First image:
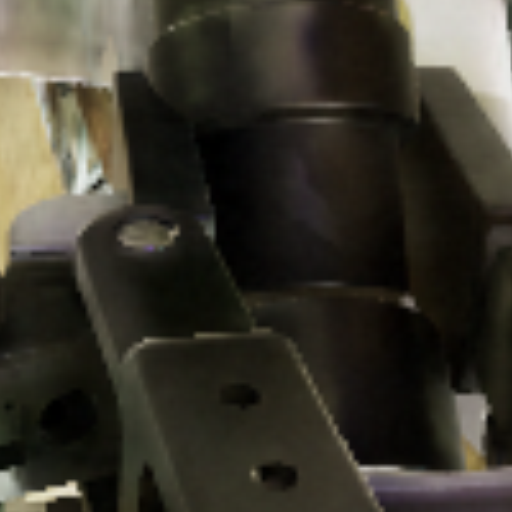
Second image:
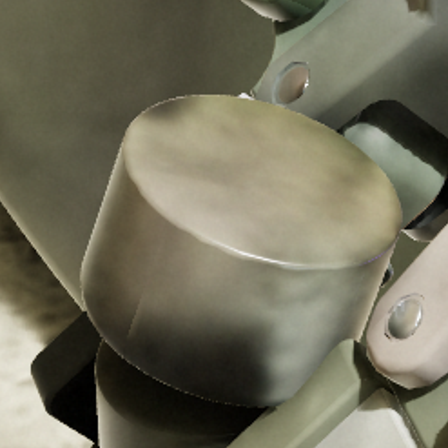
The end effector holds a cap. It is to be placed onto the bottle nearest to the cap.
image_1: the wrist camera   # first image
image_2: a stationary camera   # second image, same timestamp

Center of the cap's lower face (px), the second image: (213,322)
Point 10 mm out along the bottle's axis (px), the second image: (207,287)
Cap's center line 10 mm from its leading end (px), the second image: (240,246)
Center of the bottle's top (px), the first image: (296,306)
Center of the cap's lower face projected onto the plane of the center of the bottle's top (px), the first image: (303,305)
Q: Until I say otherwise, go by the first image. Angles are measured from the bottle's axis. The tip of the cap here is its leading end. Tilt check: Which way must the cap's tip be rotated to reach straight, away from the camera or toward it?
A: The tip must be rotated 19° toward the camera.
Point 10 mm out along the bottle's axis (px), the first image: (302,398)
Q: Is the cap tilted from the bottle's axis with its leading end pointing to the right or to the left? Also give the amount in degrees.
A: Left, 3°
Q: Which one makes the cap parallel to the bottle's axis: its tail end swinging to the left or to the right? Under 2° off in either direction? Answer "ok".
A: Left
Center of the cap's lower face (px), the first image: (306,357)
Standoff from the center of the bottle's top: 6 mm
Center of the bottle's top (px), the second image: (210,358)
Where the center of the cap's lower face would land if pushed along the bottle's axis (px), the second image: (215,362)
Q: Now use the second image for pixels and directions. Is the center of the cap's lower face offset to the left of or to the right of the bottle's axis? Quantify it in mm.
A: 0 mm
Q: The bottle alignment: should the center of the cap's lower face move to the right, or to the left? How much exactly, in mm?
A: 0 mm
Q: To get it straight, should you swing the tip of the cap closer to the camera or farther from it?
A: farther
